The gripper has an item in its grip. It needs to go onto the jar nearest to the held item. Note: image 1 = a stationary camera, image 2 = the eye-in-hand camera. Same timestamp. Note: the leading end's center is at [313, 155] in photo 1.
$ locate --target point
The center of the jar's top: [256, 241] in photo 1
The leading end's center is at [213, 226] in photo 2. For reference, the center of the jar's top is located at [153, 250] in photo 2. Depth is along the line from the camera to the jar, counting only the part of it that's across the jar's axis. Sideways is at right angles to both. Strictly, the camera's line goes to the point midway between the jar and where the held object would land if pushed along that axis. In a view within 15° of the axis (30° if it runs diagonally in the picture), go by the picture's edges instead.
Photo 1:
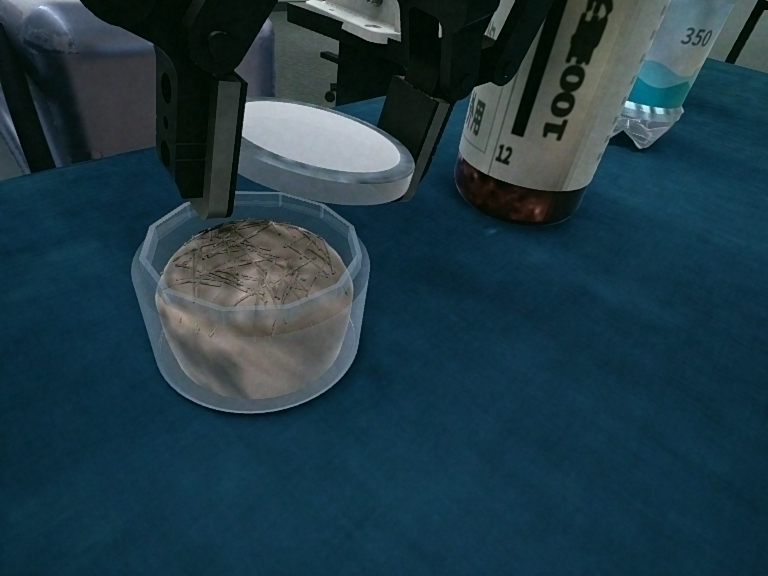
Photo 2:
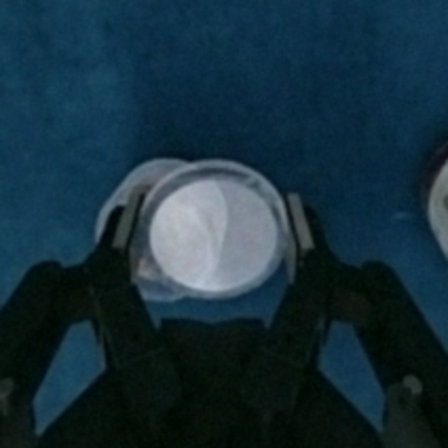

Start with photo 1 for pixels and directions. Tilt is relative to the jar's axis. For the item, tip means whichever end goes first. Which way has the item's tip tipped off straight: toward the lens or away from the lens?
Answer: Toward the lens, by 3°.
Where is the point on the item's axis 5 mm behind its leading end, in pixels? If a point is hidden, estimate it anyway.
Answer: [316, 140]
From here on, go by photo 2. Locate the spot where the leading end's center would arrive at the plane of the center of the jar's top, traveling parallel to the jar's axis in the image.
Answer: [217, 214]
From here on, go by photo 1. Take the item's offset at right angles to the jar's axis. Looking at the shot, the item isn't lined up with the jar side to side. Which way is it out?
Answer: Right
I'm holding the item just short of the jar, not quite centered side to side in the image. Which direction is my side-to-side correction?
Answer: Leftward.
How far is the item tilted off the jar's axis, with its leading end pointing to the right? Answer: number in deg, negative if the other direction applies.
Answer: -9
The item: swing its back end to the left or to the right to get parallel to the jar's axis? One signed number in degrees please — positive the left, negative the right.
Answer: 9
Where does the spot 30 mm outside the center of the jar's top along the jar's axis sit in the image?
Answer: [250, 127]
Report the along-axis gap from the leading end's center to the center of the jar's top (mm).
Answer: 9.7 mm
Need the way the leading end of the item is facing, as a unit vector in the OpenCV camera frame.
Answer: [-0.27, 0.79, 0.55]
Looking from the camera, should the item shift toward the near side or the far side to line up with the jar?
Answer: Near side
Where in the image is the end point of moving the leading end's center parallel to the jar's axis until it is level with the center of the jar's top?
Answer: [312, 184]
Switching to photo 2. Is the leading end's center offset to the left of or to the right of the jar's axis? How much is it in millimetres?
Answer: right, 21.0 mm
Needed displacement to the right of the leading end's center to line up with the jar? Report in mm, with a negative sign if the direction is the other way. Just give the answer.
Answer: -21.0
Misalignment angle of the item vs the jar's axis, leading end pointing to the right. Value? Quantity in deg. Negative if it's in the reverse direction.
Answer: -9
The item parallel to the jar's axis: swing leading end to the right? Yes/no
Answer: yes
